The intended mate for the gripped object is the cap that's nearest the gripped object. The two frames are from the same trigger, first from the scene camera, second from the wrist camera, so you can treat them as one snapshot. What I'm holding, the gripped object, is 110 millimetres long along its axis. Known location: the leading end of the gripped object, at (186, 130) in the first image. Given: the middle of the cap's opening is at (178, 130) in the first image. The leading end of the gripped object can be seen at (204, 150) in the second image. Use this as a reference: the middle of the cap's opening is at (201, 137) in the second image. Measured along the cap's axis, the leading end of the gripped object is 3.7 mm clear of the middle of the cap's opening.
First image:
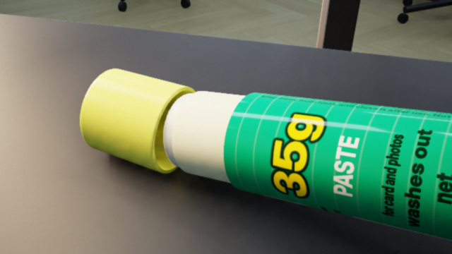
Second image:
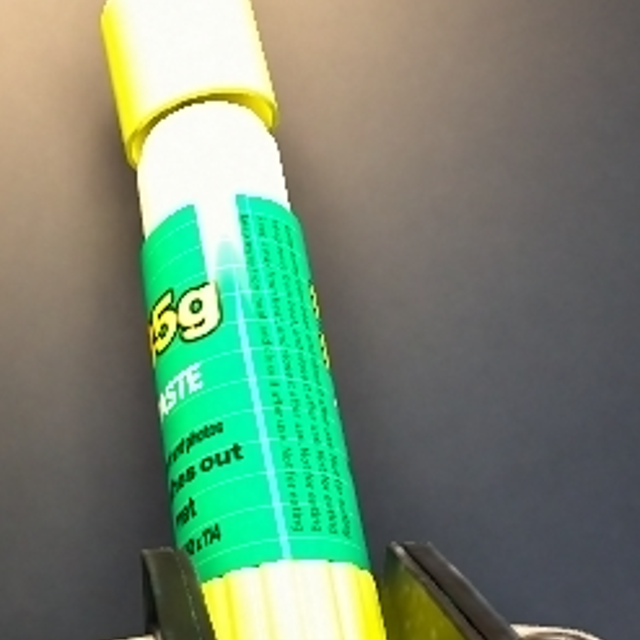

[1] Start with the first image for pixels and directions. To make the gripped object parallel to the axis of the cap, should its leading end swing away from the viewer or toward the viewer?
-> toward

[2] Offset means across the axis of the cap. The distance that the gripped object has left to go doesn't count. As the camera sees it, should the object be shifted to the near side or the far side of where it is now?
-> the far side

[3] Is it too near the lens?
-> Yes

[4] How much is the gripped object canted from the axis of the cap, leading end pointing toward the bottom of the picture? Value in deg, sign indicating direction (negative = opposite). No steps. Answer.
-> 6

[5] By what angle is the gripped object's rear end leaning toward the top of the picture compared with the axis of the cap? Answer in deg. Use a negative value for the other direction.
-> 6
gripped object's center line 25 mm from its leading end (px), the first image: (252, 141)
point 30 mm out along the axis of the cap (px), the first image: (260, 156)
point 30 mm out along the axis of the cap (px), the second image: (233, 276)
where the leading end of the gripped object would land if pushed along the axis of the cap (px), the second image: (200, 133)
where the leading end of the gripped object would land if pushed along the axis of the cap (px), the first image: (177, 127)

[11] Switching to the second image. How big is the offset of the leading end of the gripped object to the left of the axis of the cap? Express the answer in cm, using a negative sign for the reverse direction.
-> 0.0

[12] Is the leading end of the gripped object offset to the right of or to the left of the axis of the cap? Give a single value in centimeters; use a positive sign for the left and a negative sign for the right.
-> 0.0

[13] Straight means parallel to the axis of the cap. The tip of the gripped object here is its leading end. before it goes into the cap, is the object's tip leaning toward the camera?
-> no

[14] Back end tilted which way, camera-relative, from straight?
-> Toward the camera.
